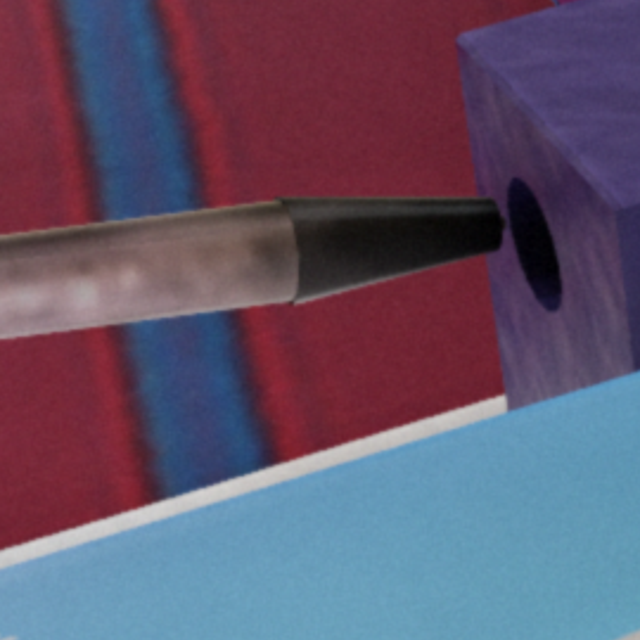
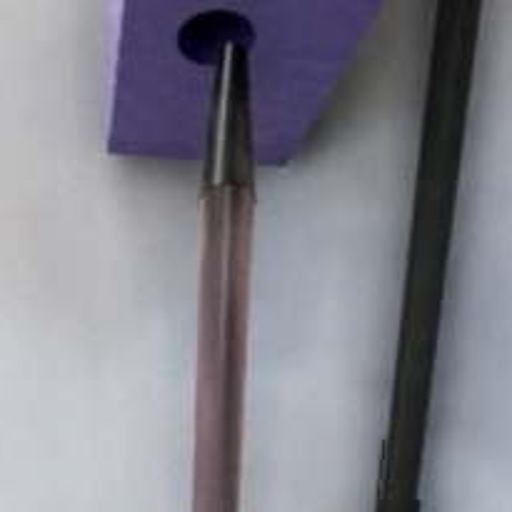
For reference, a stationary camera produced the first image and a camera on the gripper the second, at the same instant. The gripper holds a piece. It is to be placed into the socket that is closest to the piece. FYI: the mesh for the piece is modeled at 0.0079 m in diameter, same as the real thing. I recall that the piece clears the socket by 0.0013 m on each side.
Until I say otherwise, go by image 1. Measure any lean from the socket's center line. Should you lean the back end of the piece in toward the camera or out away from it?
away
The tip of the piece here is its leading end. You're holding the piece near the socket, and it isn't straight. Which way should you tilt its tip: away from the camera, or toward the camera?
toward
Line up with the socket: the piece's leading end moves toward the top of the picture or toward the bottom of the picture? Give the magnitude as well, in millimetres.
2.2 mm down
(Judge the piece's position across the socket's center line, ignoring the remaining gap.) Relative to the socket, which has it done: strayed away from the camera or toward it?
toward
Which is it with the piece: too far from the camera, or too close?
Too close to the camera, 3.1 mm.
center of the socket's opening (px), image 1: [534, 245]
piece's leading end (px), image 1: [506, 222]
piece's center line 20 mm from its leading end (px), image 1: [244, 256]
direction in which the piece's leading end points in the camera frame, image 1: [0.97, -0.13, 0.21]
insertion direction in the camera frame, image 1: [0.94, -0.28, 0.16]
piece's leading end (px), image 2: [232, 47]
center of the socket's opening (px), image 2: [216, 39]
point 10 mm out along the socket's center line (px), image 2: [213, 138]
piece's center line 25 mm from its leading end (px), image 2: [224, 271]
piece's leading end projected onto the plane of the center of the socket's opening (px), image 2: [233, 21]
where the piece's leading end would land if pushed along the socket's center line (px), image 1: [536, 213]
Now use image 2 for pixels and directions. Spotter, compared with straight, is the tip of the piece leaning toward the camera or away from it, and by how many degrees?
Away from the camera, 9°
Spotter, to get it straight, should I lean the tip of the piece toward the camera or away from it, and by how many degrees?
Toward the camera, 9°
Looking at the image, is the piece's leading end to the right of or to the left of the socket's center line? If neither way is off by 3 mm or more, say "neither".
neither
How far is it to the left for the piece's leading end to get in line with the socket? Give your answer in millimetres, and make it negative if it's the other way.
2.2
